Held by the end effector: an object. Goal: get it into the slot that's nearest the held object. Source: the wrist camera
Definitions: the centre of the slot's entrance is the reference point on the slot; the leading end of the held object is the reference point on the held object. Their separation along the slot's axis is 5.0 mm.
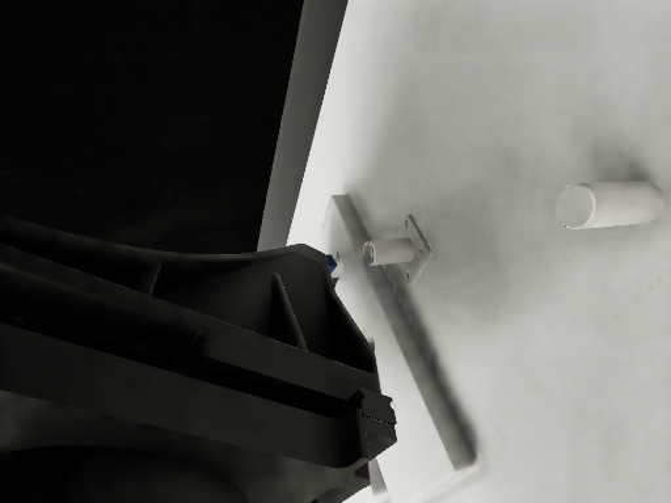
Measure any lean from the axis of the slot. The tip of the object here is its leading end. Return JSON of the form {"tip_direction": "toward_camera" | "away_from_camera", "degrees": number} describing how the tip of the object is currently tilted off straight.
{"tip_direction": "away_from_camera", "degrees": 23}
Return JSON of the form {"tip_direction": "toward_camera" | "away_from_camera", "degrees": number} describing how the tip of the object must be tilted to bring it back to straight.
{"tip_direction": "toward_camera", "degrees": 23}
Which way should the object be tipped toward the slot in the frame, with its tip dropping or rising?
rising
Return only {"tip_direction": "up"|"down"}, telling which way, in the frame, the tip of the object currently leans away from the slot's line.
{"tip_direction": "down"}
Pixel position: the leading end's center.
(323, 273)
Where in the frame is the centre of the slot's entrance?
(334, 273)
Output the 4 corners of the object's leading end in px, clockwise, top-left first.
(330, 254), (337, 265), (317, 291), (310, 280)
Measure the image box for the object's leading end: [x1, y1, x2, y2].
[310, 254, 337, 291]
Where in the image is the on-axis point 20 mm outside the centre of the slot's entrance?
(291, 277)
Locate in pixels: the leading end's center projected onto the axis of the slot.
(324, 274)
